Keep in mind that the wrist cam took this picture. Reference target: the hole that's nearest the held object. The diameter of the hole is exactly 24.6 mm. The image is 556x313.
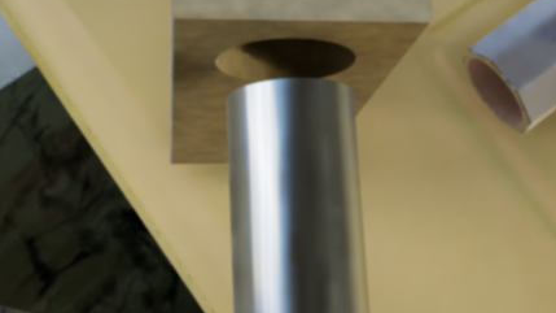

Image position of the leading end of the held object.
(290, 95)
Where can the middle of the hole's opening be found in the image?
(286, 61)
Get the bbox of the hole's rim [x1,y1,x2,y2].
[215, 38, 355, 81]
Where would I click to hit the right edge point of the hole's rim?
(355, 59)
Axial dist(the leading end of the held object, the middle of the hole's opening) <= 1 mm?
no
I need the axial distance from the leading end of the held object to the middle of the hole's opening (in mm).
7.2 mm
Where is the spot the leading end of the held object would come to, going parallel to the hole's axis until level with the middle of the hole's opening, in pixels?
(288, 55)
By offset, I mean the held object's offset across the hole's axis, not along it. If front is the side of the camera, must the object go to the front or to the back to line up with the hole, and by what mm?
To the back, 3.7 mm.
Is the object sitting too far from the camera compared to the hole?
No
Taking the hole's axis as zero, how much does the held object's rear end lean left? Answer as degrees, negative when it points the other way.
-1.0
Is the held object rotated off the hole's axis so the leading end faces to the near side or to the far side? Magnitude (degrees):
near side, 0.2°
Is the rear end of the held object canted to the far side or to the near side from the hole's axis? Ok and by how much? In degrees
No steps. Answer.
far side, 0.2°
